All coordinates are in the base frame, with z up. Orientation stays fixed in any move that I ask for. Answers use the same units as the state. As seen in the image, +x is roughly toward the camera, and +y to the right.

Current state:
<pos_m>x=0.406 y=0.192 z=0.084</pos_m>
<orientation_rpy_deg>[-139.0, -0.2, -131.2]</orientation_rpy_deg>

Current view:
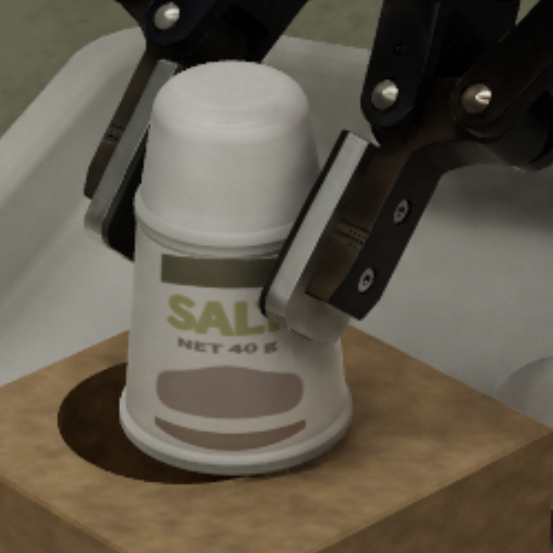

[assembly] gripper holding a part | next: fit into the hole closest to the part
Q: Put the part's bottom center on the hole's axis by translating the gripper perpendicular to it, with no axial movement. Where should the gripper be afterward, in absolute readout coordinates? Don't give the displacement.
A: x=0.405 y=0.182 z=0.084

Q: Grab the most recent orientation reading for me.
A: [-139.0, -0.2, -131.2]

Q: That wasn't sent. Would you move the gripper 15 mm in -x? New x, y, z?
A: x=0.391 y=0.192 z=0.084
